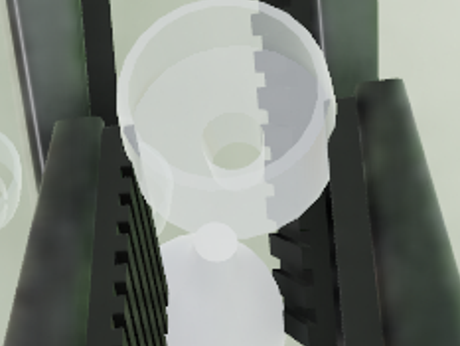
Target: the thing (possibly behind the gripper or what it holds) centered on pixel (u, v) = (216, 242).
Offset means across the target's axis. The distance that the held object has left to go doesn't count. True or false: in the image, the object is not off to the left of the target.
True
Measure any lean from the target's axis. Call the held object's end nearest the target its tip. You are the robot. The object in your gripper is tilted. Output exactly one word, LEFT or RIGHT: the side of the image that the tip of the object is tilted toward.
RIGHT
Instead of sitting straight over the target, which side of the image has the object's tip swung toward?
Right
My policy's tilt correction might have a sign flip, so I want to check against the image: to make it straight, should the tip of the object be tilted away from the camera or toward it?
The tip should be tilted toward the camera.
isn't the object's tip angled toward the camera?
no
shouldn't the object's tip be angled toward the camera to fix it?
yes
